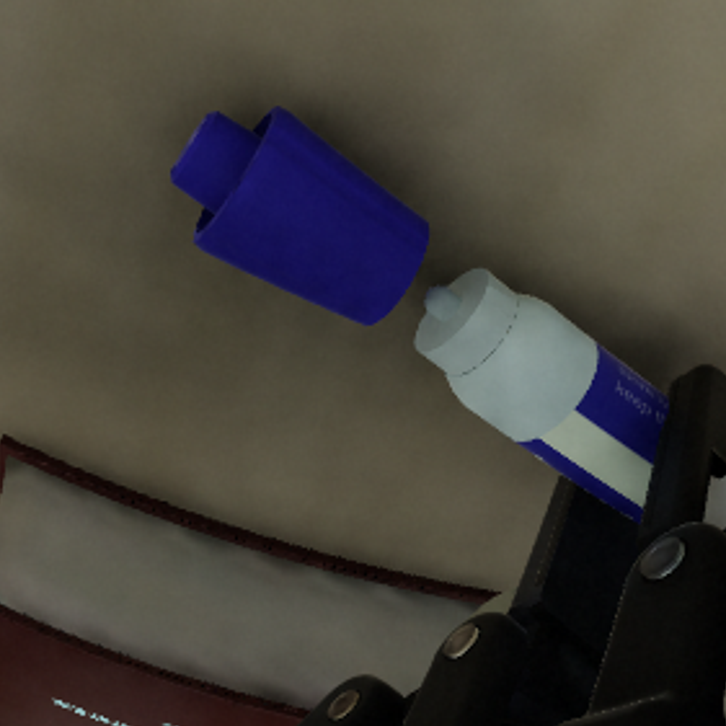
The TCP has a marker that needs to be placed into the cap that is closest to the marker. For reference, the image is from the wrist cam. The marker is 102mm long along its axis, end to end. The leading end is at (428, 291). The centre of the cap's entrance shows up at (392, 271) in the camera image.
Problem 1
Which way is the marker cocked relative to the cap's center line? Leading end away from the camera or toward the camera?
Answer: Away
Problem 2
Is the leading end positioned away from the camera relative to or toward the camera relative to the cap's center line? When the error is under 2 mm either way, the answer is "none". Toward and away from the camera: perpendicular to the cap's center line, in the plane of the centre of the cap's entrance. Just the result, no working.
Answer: none
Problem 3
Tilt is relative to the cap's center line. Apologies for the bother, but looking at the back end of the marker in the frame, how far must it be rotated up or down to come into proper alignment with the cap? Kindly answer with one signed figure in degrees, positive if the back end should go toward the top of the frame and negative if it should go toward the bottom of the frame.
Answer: +10°
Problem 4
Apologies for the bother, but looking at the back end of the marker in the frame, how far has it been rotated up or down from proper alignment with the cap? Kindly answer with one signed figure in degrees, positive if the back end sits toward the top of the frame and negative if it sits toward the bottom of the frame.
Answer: -10°
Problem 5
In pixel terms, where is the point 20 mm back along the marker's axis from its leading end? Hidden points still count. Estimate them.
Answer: (542, 380)
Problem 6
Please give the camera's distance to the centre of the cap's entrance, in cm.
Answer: 10.3 cm
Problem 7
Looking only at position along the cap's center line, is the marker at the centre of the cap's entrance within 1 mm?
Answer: No
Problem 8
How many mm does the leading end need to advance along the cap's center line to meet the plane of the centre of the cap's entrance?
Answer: 5.4 mm
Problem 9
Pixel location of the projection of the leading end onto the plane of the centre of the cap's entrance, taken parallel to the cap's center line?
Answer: (392, 270)
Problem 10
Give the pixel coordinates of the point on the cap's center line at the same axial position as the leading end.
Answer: (429, 292)
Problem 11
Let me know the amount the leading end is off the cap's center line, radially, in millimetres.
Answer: 0.2
